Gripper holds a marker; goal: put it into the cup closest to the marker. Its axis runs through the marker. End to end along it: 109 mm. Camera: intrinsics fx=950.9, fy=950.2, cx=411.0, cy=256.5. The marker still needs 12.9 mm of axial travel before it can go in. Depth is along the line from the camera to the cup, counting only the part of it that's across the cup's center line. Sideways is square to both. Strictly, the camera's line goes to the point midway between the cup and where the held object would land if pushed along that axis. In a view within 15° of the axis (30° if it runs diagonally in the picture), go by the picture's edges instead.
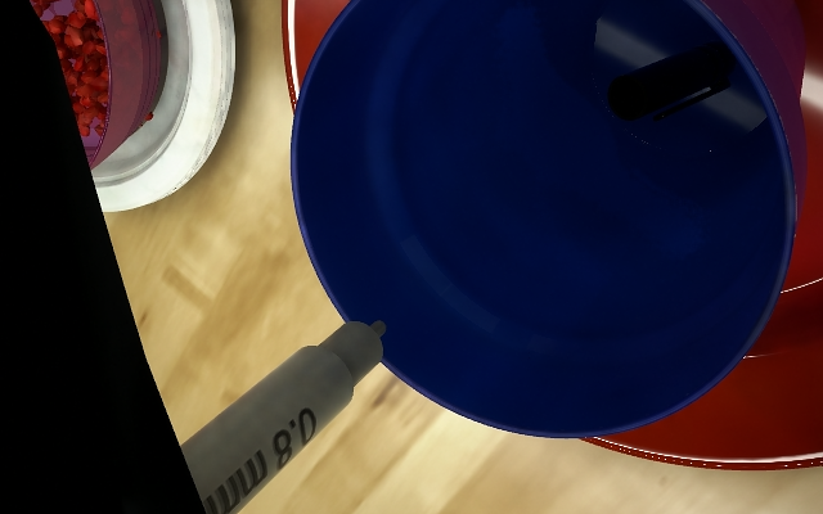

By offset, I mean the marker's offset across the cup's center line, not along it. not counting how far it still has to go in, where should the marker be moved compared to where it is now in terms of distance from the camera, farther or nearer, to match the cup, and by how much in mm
nearer, 27.8 mm

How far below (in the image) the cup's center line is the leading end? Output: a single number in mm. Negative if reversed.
+0.5

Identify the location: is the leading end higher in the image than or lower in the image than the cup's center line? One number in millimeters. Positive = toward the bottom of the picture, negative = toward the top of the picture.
+0.5

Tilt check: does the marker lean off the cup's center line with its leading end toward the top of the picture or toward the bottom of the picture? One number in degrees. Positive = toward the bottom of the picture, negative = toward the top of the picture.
0

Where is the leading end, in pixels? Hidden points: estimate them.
(382, 324)

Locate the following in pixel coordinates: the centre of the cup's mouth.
(514, 206)

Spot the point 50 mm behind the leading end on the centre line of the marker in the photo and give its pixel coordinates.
(205, 483)

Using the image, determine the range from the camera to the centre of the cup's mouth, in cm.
16.1 cm

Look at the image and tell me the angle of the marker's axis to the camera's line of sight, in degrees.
38 degrees

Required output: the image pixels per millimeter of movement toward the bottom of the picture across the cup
5.9

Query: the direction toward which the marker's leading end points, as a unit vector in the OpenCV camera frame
[0.43, -0.35, 0.83]

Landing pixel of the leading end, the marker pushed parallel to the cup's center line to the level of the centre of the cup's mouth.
(415, 296)

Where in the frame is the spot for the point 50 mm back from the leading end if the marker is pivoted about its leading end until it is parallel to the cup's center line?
(202, 481)
